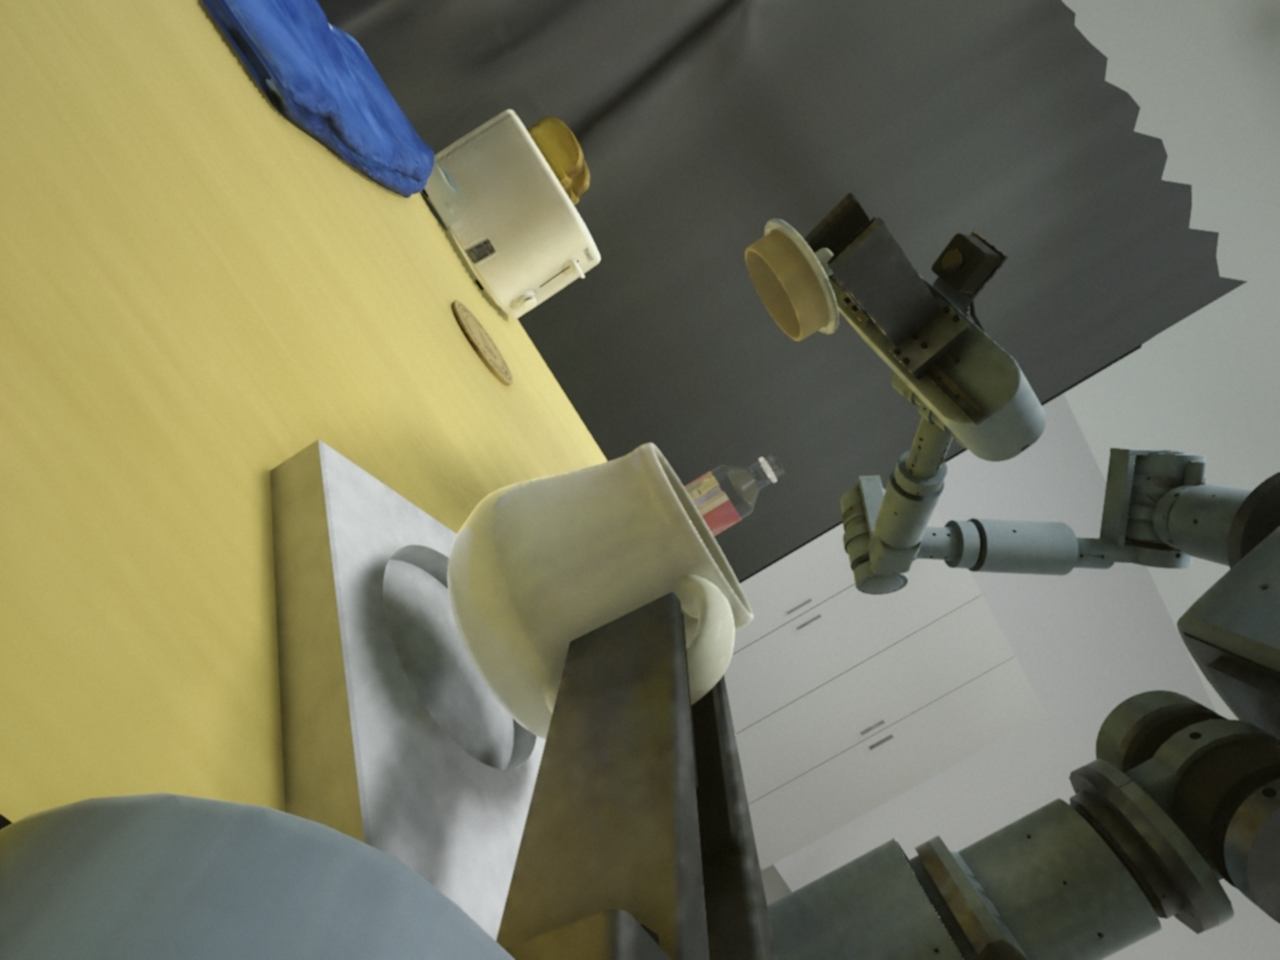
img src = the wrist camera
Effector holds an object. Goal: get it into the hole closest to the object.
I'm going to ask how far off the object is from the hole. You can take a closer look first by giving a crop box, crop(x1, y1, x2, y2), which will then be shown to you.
crop(200, 320, 830, 950)
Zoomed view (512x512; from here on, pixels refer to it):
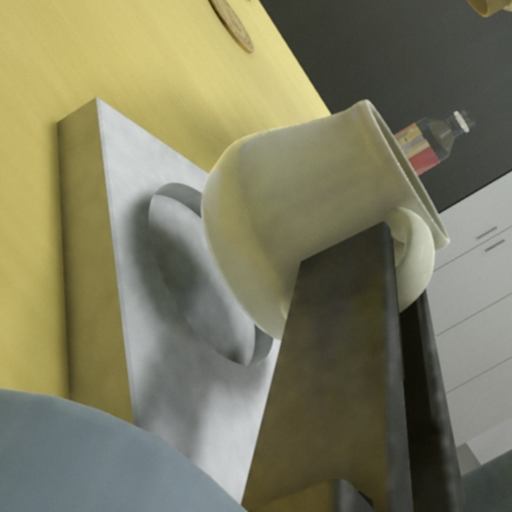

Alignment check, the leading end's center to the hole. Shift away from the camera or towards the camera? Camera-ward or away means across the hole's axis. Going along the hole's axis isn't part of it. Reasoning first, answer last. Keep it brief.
Leading end at [252, 259], hole at [218, 268]
Gap along the axis ≈ 19.5 mm
Pushed straight in, it lands at [211, 283]
Its miss has a component of 13.6 px towards the camera
Scale that way ≈ 1.12 px/mm
Offset = 13.6 / 1.12 = 12.1 mm
Final answer: Away

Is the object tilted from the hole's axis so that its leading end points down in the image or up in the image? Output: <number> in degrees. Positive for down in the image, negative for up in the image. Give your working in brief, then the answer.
Leading end at [252, 259]
50 mm back along its center line: [361, 196]
If it were straight, that would be at [360, 194]
The difference has a component of 2.3 px down in the image
At about 2.61 px/mm, that's 2.3 / 2.61 = 0.9 mm
Its back end leans asin(0.9 / 50) = 1° that way, so its leading end points up in the image
Final answer: -1

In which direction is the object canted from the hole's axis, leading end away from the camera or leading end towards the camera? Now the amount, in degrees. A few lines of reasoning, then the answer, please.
If it were straight, the object would be seen about 69° from end-on
It's seen about 67° from end-on
Its back end leans 69 - 67 = 2° towards the camera, so its leading end points away from the camera
Final answer: Away, 2°

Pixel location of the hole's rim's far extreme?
[250, 249]

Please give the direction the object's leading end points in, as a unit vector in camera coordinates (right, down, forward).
[-0.86, 0.51, 0.11]
